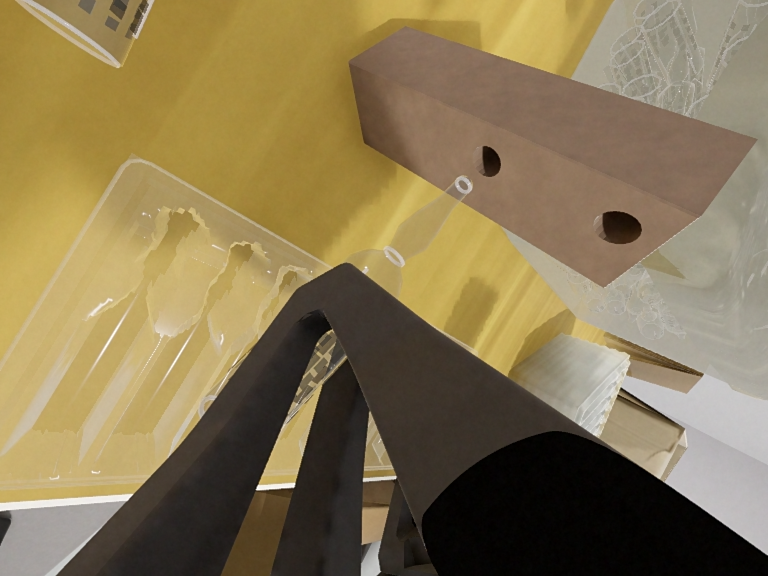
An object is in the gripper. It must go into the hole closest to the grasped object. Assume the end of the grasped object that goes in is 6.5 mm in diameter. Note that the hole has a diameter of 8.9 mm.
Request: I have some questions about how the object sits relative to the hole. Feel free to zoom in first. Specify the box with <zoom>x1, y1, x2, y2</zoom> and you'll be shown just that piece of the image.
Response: <zoom>370, 100, 520, 250</zoom>
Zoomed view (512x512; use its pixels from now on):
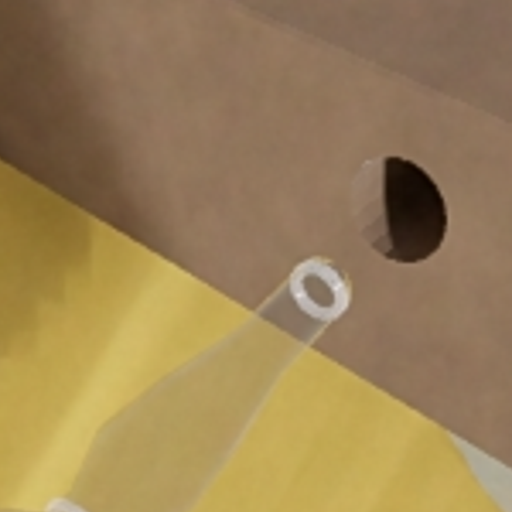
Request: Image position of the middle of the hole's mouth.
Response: x=396, y=211
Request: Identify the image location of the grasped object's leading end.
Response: x=340, y=268
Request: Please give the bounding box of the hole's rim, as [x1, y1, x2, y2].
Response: [350, 156, 447, 262]
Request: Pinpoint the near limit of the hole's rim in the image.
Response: x=433, y=179
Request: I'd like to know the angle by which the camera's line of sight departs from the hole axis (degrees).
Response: 46
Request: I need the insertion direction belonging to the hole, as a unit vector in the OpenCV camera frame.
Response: [0.72, -0.66, 0.24]
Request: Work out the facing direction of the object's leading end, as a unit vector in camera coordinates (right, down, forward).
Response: [0.67, -0.71, 0.22]
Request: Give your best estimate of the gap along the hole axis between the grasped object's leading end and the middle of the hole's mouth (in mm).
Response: 4
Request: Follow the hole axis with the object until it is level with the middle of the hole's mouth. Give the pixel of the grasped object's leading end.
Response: x=372, y=240
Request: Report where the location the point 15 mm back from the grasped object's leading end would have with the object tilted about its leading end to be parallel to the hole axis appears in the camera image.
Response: x=217, y=375
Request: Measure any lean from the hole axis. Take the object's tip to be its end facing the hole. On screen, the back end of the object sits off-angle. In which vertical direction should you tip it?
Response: Up
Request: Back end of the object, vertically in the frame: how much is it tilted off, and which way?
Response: 4°, down
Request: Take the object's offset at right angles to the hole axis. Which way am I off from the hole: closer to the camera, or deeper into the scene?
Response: Deeper into the scene.
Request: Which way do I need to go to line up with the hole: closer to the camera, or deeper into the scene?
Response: Closer to the camera.
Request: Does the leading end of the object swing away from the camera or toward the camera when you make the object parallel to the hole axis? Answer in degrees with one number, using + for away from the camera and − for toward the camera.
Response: 1
